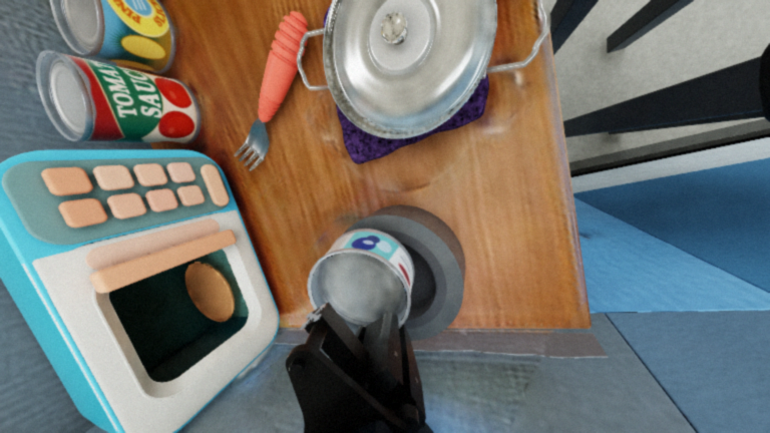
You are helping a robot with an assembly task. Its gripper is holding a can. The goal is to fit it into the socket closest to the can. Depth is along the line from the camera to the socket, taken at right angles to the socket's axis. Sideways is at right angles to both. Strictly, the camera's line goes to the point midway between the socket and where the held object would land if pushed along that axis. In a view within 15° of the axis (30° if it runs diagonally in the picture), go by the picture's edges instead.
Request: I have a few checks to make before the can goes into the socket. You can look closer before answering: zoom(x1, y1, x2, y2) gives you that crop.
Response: zoom(280, 170, 470, 360)
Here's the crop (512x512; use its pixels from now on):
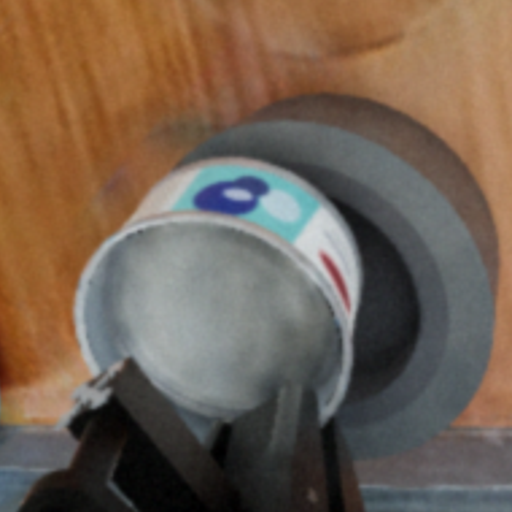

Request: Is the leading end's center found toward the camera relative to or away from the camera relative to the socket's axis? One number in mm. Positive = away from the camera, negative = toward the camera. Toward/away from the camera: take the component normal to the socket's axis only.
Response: -2.5

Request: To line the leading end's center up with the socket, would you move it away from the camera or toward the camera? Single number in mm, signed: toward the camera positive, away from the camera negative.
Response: -2.5

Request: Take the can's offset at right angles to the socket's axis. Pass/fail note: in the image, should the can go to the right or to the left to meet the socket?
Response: To the right

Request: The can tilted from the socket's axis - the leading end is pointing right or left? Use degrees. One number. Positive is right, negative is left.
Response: -10
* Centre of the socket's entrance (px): [299, 301]
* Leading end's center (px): [242, 267]
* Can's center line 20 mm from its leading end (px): [222, 311]
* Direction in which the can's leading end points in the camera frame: [0.19, -0.33, 0.92]
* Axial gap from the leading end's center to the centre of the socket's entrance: 8.0 mm
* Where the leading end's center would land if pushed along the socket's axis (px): [254, 254]
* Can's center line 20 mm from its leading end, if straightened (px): [209, 304]
